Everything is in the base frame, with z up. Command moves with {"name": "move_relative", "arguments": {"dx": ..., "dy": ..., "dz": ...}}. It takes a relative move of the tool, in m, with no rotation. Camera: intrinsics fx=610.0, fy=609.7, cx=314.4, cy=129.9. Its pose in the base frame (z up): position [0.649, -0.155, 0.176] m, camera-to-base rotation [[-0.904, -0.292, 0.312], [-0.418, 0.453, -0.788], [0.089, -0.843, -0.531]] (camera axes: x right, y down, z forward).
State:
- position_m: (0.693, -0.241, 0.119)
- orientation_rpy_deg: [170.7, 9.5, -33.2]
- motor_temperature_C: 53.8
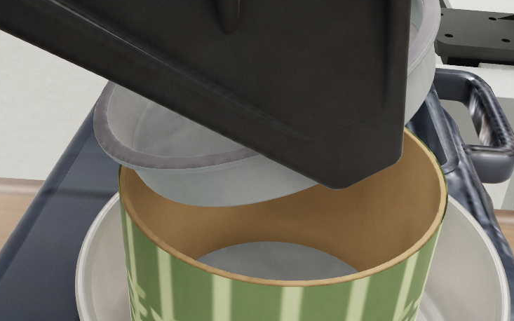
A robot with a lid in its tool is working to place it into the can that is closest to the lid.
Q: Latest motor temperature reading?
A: 53.8 C
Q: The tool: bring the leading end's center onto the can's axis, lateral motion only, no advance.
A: {"name": "move_relative", "arguments": {"dx": -0.003, "dy": 0.002, "dz": 0.000}}
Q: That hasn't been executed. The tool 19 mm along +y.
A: {"name": "move_relative", "arguments": {"dx": 0.000, "dy": 0.019, "dz": 0.000}}
